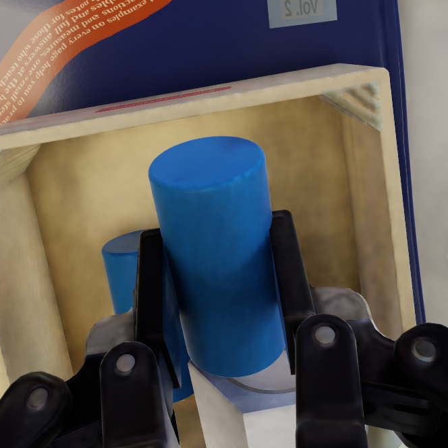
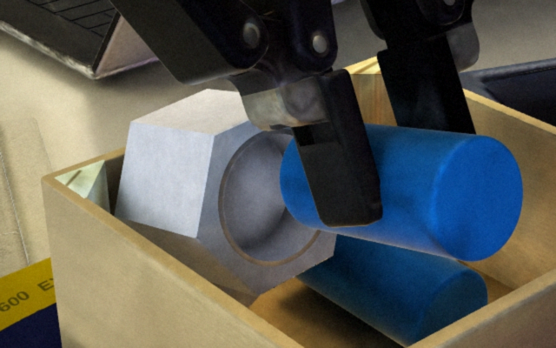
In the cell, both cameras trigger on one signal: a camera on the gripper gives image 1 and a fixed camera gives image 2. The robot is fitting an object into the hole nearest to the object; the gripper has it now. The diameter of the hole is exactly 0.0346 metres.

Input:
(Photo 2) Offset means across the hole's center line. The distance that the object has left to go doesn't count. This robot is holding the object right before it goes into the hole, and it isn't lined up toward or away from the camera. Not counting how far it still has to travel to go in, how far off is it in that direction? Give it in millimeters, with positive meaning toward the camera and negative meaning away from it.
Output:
-8.0 mm

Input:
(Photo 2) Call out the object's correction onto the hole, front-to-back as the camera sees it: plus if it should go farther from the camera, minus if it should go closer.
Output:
-8.0 mm

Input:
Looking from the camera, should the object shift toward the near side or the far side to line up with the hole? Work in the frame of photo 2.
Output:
Near side

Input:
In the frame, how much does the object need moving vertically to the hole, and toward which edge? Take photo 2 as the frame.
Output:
8.6 mm, toward the bottom edge
